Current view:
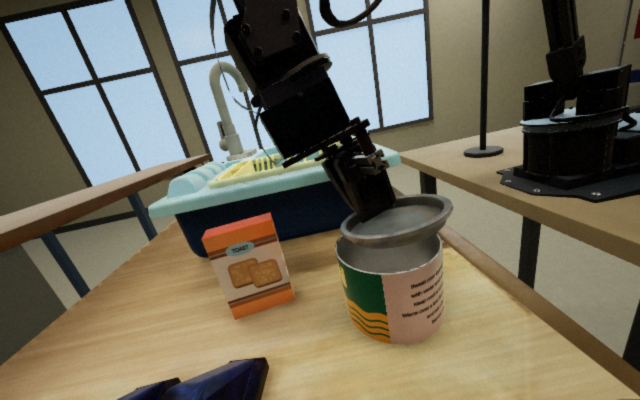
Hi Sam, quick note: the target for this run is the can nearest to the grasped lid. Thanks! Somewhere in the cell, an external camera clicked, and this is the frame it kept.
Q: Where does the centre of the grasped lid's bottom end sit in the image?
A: (395, 225)

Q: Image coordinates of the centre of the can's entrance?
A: (385, 241)

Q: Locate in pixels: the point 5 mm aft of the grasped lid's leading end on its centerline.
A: (393, 218)

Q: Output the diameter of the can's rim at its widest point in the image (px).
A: 103 px

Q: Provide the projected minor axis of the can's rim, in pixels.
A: 53 px

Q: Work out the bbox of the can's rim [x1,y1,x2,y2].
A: [337, 219, 439, 272]

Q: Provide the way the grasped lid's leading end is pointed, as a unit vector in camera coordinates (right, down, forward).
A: [0.32, 0.93, 0.19]

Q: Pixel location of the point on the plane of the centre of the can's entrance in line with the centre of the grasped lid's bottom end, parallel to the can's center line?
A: (396, 237)

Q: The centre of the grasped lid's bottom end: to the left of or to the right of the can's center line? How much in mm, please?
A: Right, 7.2 mm

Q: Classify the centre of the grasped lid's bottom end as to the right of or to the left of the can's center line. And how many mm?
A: Right, 7.2 mm

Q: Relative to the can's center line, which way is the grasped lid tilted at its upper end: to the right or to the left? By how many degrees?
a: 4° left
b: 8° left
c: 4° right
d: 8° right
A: b

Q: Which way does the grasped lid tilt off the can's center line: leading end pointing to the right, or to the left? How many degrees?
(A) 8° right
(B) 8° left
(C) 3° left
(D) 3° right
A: A

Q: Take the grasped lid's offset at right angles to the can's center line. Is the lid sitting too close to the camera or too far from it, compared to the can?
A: Too far

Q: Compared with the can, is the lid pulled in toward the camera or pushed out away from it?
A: Pushed out

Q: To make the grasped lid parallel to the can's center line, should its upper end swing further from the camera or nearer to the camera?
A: Nearer

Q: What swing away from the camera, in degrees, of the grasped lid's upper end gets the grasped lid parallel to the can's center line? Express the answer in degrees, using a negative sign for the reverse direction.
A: -6
